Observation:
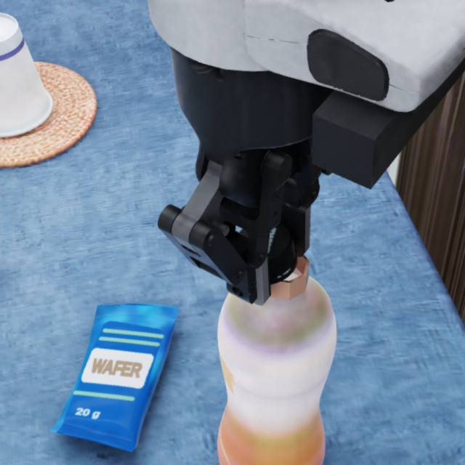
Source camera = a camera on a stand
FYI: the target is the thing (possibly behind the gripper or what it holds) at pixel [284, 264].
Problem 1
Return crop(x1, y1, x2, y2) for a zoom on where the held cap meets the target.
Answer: crop(170, 200, 320, 350)
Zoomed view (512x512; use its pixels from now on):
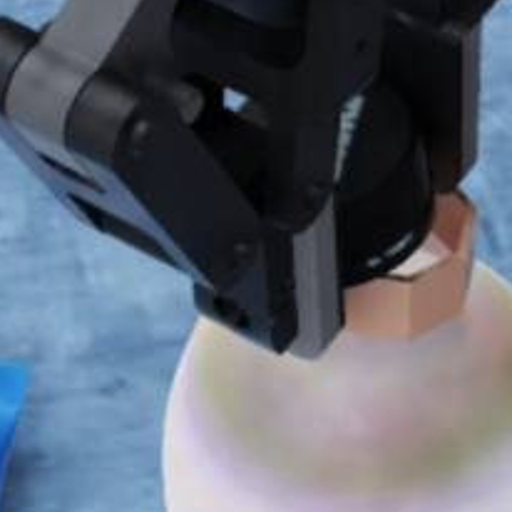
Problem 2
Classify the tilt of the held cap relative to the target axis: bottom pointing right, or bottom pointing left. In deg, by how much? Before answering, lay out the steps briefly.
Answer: Bottom at [332, 213]
10 mm back along its center line: [321, 169]
If it were straight, that would be at [333, 169]
The difference has a component of 11.4 px left
At about 6.53 px/mm, that's 11.4 / 6.53 = 1.7 mm
Its tail end leans asin(1.7 / 10) = 10° that way, so its bottom points right
Final answer: right, 10°
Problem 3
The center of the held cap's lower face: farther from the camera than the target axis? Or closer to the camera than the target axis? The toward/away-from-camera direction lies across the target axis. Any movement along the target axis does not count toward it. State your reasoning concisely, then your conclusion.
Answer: Bottom at [332, 213], target at [391, 219]
Gap along the axis ≈ 3.7 mm
Pushed straight on, it lands at [332, 229]
Its miss has a component of 12.1 px closer to the camera
Scale that way ≈ 4.68 px/mm
Offset = 12.1 / 4.68 = 2.6 mm
Final answer: closer
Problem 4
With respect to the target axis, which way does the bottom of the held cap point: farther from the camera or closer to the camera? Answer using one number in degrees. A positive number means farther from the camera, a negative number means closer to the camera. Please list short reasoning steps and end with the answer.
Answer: Bottom at [332, 213]
10 mm back along its center line: [321, 169]
If it were straight, that would be at [333, 169]
The difference has a component of 0.7 px farther from the camera
At about 4.7 px/mm, that's 0.7 / 4.7 = 0.1 mm
Its tail end leans asin(0.1 / 10) = 1° that way, so its bottom points closer to the camera
Final answer: -1
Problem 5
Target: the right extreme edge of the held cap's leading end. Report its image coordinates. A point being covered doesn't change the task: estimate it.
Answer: [437, 203]
